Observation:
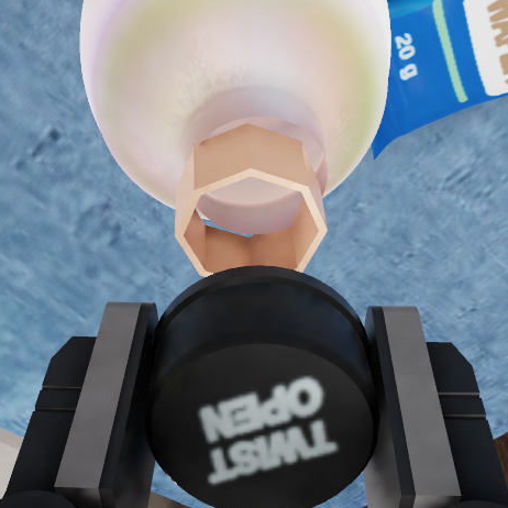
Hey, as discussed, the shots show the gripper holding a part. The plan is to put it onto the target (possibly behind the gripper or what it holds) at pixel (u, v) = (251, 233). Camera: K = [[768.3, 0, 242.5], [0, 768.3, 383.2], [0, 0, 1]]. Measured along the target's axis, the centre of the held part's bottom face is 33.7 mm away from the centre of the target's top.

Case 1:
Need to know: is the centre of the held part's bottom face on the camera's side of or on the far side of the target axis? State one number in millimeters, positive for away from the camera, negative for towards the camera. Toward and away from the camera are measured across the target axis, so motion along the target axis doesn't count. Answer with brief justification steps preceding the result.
Leading end at (259, 364), target at (251, 233)
Gap along the axis ≈ 33.7 mm
Pushed straight on, it lands at (249, 220)
Its miss has a component of 13.0 px towards the camera
Scale that way ≈ 4.43 px/mm
Offset = 13.0 / 4.43 = 2.9 mm
Answer: -2.9
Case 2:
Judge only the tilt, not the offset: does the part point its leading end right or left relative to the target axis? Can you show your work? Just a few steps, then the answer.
Leading end at (259, 364)
10 mm back along its center line: (259, 404)
If it were straight, that would be at (263, 418)
The difference has a component of 3.5 px left
At about 7.15 px/mm, that's 3.5 / 7.15 = 0.5 mm
Its tail end leans asin(0.5 / 10) = 3° that way, so its leading end points right
Answer: Right
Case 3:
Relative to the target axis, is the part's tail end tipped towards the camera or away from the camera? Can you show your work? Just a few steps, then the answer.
Leading end at (259, 364)
10 mm back along its center line: (259, 404)
If it were straight, that would be at (263, 418)
The difference has a component of 11.7 px towards the camera
At about 4.33 px/mm, that's 11.7 / 4.33 = 2.7 mm
Its tail end leans asin(2.7 / 10) = 16° that way, so its leading end points away from the camera
Answer: Towards
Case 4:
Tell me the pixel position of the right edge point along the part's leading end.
(370, 359)
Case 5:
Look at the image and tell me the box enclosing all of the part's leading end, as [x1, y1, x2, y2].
[150, 266, 370, 448]
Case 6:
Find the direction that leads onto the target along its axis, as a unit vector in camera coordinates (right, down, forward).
[-0.04, -0.77, 0.64]
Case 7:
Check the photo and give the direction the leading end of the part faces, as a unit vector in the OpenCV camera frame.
[0.03, -0.57, 0.82]
